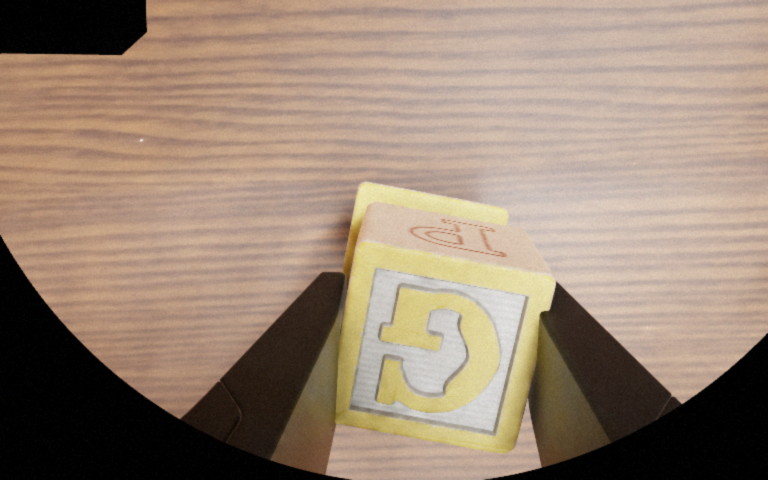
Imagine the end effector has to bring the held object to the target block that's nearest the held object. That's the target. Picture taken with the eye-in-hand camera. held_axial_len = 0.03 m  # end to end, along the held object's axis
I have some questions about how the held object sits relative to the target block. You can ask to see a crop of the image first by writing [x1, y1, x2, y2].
[270, 130, 610, 470]
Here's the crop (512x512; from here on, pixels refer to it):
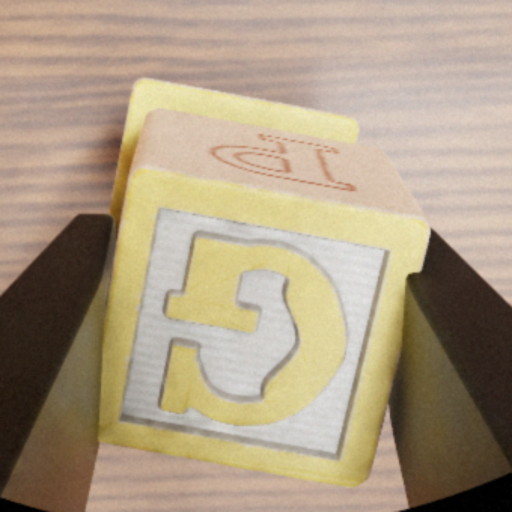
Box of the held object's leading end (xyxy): [106, 104, 389, 372]
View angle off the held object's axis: 18°
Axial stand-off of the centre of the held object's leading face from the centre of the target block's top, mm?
Unclear from nearly end-on: probably 0 to 9 mm. A look from the side would help.
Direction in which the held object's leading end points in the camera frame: [0.03, -0.24, 0.97]
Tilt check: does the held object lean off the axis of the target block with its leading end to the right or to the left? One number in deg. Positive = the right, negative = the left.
1
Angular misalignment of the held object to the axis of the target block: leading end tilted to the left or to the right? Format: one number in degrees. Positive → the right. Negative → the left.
1
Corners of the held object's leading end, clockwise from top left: (147, 104), (389, 149), (336, 372), (106, 330)
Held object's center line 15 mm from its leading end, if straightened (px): (250, 255)
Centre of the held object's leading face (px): (244, 242)
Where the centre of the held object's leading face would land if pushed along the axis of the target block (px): (242, 238)
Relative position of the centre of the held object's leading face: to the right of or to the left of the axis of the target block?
Right
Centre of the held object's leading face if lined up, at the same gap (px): (227, 213)
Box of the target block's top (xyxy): [90, 73, 364, 346]
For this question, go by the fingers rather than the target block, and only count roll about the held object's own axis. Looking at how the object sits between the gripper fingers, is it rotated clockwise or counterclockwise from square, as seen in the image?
Clockwise
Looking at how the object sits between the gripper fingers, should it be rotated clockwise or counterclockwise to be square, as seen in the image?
Counterclockwise
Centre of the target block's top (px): (226, 210)
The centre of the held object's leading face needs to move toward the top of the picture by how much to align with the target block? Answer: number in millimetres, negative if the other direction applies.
4
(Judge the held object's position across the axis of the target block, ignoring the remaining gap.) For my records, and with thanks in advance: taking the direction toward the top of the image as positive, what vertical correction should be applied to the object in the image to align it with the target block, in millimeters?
+4 mm
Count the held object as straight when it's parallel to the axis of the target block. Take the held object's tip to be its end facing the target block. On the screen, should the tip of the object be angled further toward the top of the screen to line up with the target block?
No
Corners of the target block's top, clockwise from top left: (132, 73), (364, 116), (319, 346), (90, 303)
